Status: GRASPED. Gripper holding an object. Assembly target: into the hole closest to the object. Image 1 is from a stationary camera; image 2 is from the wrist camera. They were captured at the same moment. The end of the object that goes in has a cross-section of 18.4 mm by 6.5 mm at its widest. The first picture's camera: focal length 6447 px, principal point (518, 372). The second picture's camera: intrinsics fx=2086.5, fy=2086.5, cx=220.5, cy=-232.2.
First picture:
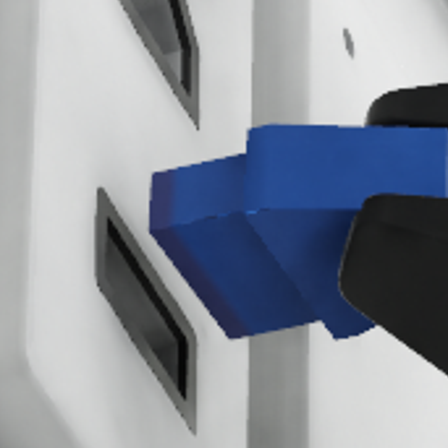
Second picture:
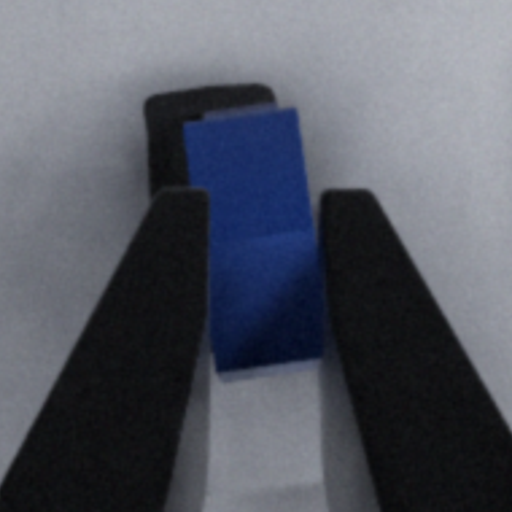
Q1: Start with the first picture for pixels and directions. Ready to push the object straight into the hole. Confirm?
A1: No. Tilt the object's rear end 2.9 deg away from the camera, pivoting on its leading end. Turn it 3.6 deg clockwise, as seen from its rear end. Shift the object 3.6 mm down in the image and 0.7 mm toward the camera. Then slide it straight in.

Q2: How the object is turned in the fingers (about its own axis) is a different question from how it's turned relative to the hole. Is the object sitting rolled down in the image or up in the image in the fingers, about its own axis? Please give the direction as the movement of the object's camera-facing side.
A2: Down
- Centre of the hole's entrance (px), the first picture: (146, 309)
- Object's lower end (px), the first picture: (190, 257)
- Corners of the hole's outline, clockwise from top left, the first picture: (105, 212), (188, 340), (186, 405), (103, 277)
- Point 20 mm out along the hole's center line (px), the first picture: (355, 259)
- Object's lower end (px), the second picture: (256, 210)
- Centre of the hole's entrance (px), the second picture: (219, 219)
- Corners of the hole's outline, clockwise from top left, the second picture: (168, 116), (251, 108), (269, 321), (186, 330)
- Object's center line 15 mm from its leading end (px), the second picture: (260, 258)
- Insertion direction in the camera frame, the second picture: [-0.06, -0.06, 1.00]
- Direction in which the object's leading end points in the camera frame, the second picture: [0.00, -0.04, 1.00]
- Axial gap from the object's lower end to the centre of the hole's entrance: 5.0 mm
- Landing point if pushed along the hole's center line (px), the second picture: (252, 195)
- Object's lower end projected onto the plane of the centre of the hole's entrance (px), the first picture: (139, 270)
